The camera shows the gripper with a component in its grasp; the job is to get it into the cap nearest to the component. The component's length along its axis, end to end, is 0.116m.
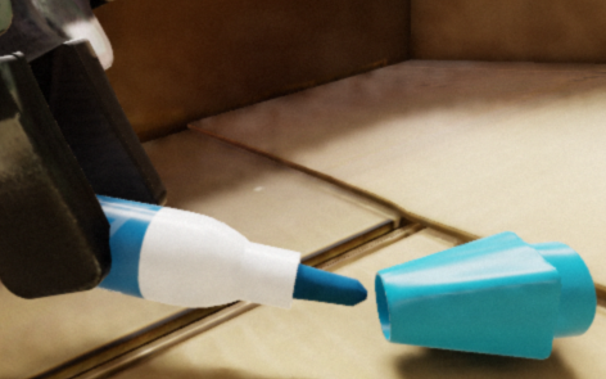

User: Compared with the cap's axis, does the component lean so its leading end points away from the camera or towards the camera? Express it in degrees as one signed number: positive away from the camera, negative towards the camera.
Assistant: 0

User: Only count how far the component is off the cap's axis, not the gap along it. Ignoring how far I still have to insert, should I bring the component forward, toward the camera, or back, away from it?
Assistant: I should bring it back.

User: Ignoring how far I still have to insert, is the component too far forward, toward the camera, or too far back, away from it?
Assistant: It's too far forward.

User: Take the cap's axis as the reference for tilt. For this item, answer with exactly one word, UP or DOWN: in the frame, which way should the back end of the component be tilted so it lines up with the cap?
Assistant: DOWN

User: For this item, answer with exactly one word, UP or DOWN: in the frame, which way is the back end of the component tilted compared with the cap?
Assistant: UP
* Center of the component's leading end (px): (366, 295)
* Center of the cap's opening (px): (382, 306)
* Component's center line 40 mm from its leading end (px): (146, 251)
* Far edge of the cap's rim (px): (377, 306)
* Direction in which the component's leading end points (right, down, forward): [0.96, 0.18, -0.21]
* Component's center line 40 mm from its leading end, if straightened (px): (140, 319)
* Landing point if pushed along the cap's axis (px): (382, 293)
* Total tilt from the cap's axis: 18 deg
